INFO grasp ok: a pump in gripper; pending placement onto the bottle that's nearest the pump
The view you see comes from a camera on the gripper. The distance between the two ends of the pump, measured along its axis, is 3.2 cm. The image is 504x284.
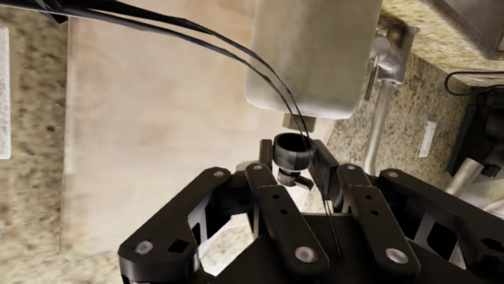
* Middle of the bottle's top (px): (297, 129)
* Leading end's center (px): (295, 141)
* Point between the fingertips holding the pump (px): (289, 151)
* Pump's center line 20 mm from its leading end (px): (290, 167)
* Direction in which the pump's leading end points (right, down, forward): [0.07, -0.85, -0.53]
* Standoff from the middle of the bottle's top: 7 mm
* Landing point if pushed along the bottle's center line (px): (297, 129)
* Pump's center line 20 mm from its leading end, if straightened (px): (288, 172)
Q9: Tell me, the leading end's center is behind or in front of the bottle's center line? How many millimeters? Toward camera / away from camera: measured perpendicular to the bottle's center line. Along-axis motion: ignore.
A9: Can't tell exactly from this view: probably between 14 mm in front and 14 mm behind. A closer look or another angle would help.
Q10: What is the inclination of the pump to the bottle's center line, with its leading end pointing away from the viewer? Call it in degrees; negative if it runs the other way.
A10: -23
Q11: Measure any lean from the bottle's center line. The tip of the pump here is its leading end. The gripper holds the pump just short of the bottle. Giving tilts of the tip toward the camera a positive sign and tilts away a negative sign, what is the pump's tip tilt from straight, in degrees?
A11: +23°
